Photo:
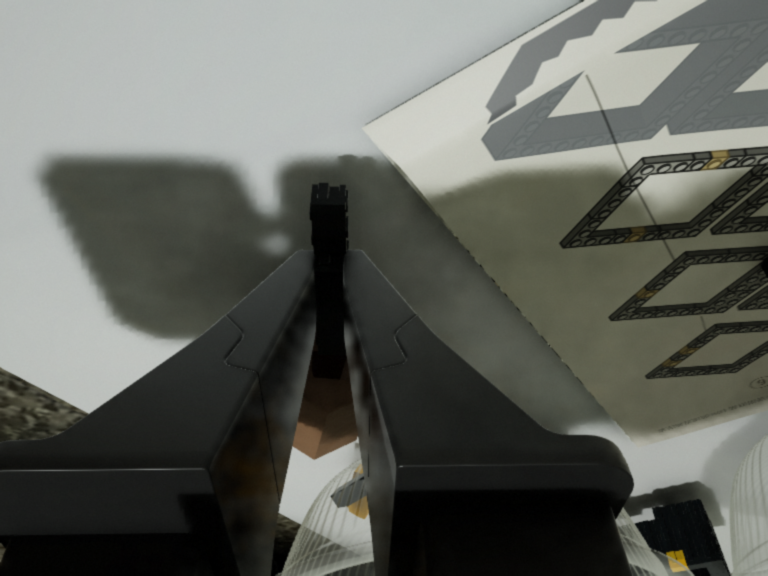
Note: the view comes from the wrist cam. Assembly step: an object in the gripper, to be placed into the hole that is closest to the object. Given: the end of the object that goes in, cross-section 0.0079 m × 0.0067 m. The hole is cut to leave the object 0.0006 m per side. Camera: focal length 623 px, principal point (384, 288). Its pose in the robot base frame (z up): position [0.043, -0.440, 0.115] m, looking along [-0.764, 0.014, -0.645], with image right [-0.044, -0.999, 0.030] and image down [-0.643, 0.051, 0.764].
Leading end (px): (333, 344)
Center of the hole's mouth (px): (329, 365)
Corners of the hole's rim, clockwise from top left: (312, 350), (347, 354), (347, 380), (311, 377)
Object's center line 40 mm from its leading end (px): (327, 217)
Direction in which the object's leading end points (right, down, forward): [-0.03, 0.70, 0.71]
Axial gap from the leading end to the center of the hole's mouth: 6.5 mm
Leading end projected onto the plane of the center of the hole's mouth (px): (329, 359)
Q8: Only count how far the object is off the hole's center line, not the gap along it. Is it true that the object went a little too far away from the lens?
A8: Yes
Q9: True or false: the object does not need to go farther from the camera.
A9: True
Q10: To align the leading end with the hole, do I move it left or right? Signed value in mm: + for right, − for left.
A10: 0.5
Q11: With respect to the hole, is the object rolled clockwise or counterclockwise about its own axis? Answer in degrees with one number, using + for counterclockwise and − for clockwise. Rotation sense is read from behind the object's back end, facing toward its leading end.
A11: -1
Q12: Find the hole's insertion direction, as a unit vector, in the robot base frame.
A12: [-0.97, 0.25, 0.00]
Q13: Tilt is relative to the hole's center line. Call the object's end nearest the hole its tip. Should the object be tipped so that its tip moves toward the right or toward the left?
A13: Its tip should move toward the left.
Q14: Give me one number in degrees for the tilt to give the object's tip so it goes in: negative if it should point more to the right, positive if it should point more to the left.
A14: +11°
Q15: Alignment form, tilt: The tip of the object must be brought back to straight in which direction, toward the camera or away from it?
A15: The tip must be brought back 3° away from the camera.
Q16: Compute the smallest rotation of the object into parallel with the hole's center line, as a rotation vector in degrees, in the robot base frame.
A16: [-1, -4, -10]
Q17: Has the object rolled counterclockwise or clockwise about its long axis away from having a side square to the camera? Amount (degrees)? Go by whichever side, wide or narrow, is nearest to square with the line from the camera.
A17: Clockwise, 4°
